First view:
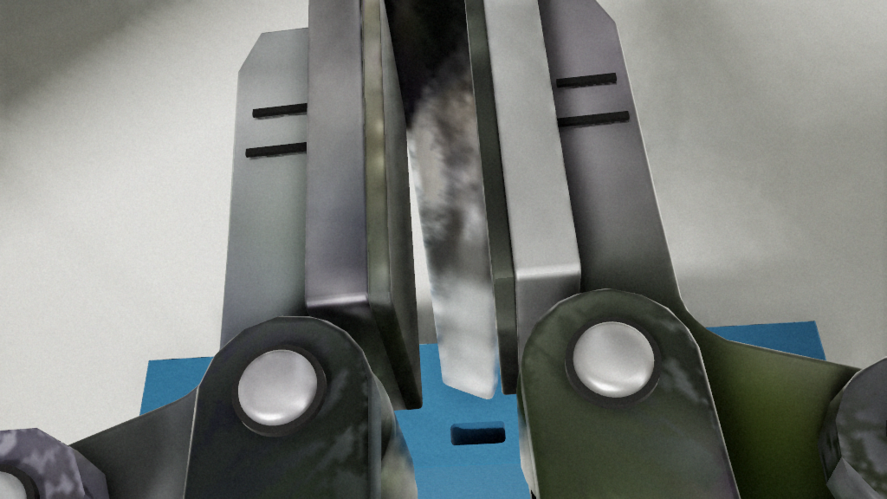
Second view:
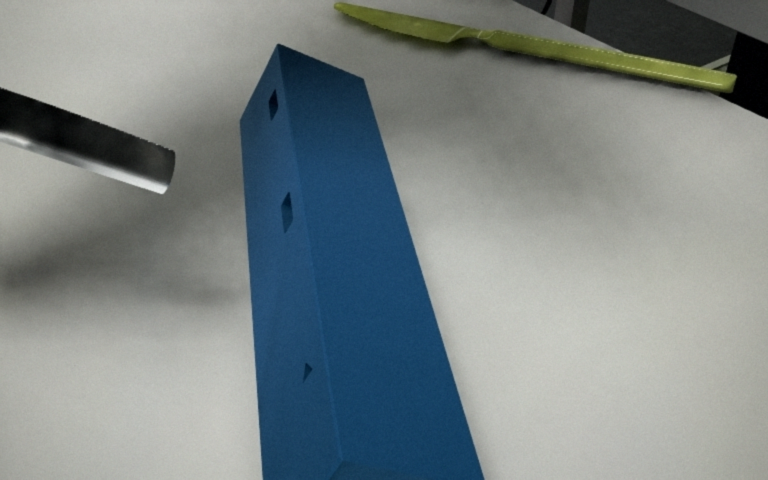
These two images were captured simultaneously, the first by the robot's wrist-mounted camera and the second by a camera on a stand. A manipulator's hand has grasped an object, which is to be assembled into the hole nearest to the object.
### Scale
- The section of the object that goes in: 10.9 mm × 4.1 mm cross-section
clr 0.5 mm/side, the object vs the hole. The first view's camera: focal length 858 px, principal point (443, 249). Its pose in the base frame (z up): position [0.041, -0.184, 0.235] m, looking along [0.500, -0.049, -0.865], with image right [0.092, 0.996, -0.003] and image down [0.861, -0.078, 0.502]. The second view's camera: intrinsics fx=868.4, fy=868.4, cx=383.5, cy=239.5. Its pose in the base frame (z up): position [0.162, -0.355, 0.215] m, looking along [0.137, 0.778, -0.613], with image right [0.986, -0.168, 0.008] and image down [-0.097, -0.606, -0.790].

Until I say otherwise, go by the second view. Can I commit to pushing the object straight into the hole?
No. Turn the object 24 degrees counterclockwise, as seen from its tail end. Then guide it straight in.
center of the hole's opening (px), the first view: (477, 433)
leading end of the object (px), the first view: (470, 384)
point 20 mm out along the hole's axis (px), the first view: (472, 398)
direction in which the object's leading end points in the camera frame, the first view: [0.07, 0.54, 0.84]
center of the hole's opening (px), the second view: (286, 212)
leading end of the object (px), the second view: (171, 173)
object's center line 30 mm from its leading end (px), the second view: (31, 127)
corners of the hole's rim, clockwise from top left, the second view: (289, 190), (293, 219), (284, 235), (280, 205)
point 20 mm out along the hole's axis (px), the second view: (205, 185)
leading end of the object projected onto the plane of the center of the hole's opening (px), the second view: (287, 211)
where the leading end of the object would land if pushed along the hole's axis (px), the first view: (477, 434)
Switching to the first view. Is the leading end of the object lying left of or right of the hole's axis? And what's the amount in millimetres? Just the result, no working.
left, 0.1 mm
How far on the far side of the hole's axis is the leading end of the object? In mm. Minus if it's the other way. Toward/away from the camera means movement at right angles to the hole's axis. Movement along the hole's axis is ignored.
-0.4
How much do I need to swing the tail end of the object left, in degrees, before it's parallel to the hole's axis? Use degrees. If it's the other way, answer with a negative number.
1
